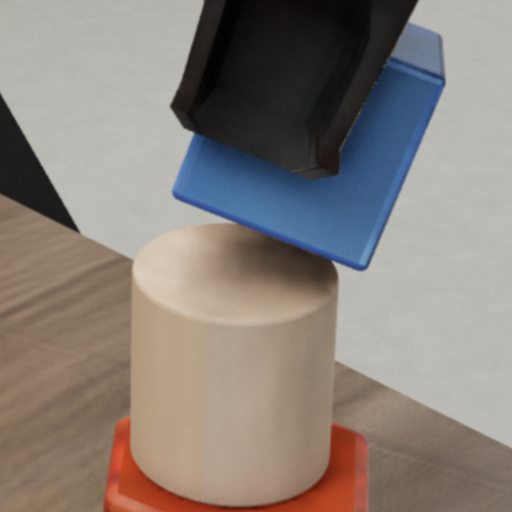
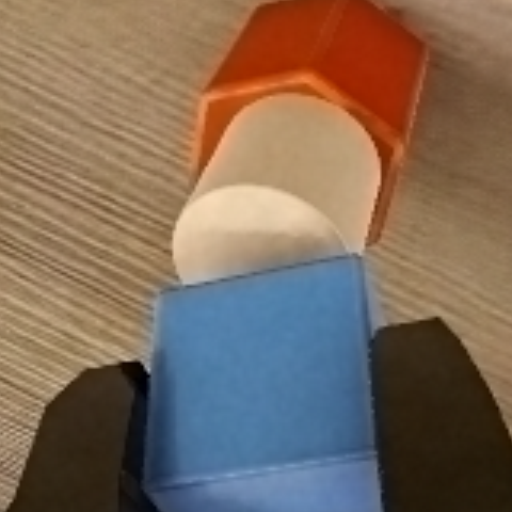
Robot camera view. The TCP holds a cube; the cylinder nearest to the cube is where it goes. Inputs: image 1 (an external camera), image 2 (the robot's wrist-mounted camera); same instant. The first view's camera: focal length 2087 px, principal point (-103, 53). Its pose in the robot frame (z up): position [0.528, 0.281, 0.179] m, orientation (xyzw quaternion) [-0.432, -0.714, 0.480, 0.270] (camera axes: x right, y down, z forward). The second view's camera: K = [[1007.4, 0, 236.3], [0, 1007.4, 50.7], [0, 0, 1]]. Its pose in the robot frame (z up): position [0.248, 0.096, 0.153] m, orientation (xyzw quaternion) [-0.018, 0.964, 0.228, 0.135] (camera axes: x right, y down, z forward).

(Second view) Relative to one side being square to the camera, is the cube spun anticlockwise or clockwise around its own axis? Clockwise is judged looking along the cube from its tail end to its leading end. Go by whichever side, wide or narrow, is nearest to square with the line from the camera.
anticlockwise
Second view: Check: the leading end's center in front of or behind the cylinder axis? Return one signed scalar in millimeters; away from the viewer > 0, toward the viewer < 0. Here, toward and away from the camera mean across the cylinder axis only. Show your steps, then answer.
The second view: leading end at (282, 325), cylinder at (260, 266)
The first view: leading end at (273, 206), cylinder at (234, 269)
Let g be the gap along the axis, d the offset away from the second view's camera, and s the offset to the right in the second view
s ≈ 6.1 mm
In the second view it looks 6.6 mm out along the axis: 0.65 g + 0.76 d - 0.02 s = 6.6
In the first view it looks 9.0 mm out along the axis: 0.88 g - 0.28 d + 0.39 s = 9.0
Solving: g = 8.1 mm, d = 1.9 mm
Final answer: +1.9
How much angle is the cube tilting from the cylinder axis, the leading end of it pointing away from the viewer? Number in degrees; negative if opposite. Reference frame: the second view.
-10
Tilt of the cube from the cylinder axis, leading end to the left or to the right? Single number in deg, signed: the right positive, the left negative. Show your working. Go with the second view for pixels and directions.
Leading end at (282, 325)
20 mm back along its center line: (287, 456)
If it were straight, that would be at (246, 429)
The difference has a component of 48.9 px to the right
At about 7.81 px/mm, that's 48.9 / 7.81 = 6.3 mm
Its tail end leans asin(6.3 / 20) = 18° that way, so its leading end points to the left
Final answer: -18
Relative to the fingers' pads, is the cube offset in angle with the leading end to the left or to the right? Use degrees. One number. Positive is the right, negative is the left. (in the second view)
0
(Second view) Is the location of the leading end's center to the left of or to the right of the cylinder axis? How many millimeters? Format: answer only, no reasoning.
6.1 mm right
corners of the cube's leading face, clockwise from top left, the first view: (189, 143), (369, 213), (366, 276), (168, 198)
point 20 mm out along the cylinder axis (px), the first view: (239, 140)
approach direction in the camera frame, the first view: [0.03, 0.92, 0.39]
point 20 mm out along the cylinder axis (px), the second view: (223, 357)
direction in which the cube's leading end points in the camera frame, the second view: [0.00, -0.65, 0.76]
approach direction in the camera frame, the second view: [0.27, -0.44, 0.86]
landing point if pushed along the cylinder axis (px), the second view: (294, 289)
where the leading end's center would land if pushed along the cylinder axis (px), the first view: (270, 257)
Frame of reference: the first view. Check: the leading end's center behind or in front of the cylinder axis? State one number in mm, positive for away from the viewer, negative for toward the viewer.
+3.9
